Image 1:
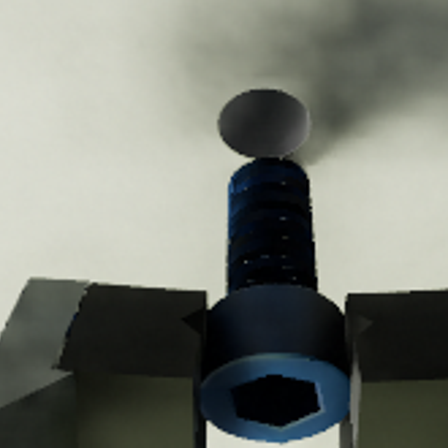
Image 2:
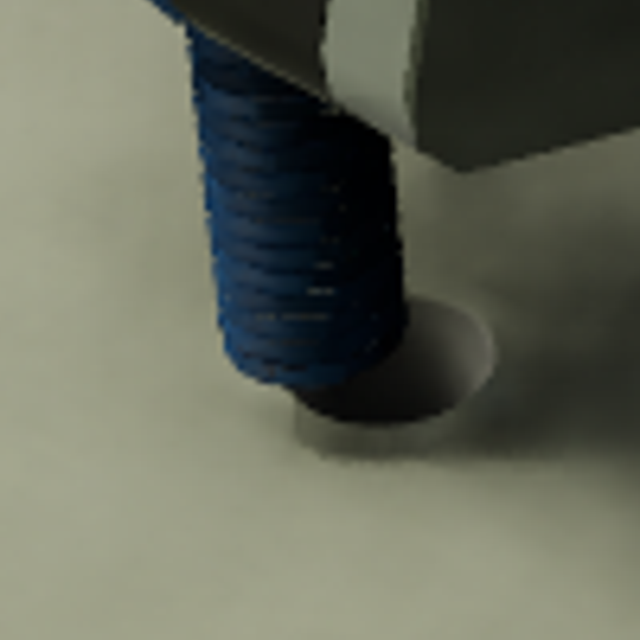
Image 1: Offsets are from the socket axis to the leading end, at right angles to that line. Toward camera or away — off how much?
4.3 mm away from the camera.
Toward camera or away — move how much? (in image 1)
4.3 mm toward the camera.
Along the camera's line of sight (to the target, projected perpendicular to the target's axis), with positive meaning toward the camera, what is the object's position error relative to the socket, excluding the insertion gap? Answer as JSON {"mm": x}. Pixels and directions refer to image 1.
{"mm": -4.3}
